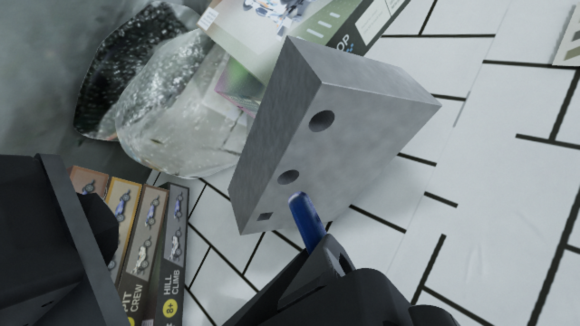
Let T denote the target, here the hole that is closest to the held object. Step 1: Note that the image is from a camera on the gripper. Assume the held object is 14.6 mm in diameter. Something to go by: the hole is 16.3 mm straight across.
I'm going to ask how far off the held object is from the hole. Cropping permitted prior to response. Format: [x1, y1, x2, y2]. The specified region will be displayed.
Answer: [240, 140, 360, 260]
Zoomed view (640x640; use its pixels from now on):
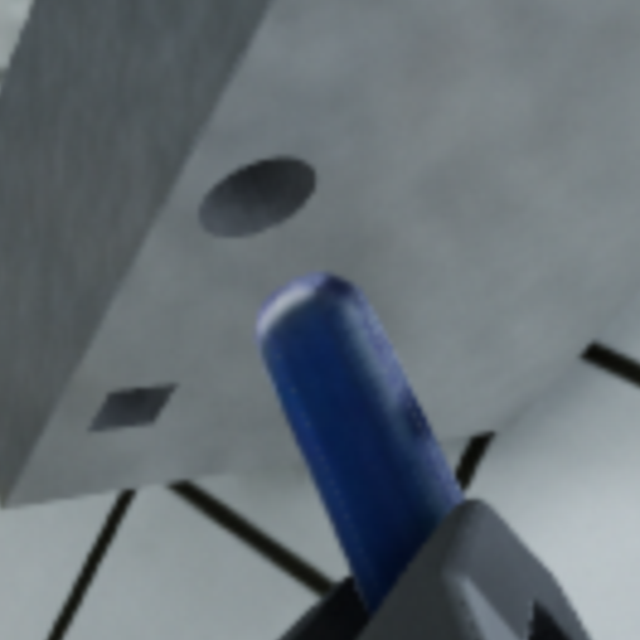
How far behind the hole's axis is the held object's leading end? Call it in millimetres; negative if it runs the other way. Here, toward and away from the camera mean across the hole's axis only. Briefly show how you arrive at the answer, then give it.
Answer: Leading end at (298, 291), hole at (257, 198)
Gap along the axis ≈ 15.7 mm
Pushed straight in, it lands at (252, 191)
Its miss has a component of 8.8 px toward the viewer
Scale that way ≈ 4.16 px/mm
Offset = 8.8 / 4.16 = 2.1 mm
So: -2.1
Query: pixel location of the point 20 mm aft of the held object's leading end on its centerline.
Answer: (362, 434)
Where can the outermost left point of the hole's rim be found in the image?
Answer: (199, 224)
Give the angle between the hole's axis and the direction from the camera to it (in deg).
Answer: 58
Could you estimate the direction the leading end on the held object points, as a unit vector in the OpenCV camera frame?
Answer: [-0.35, -0.73, 0.58]
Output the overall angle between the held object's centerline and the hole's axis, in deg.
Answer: 1
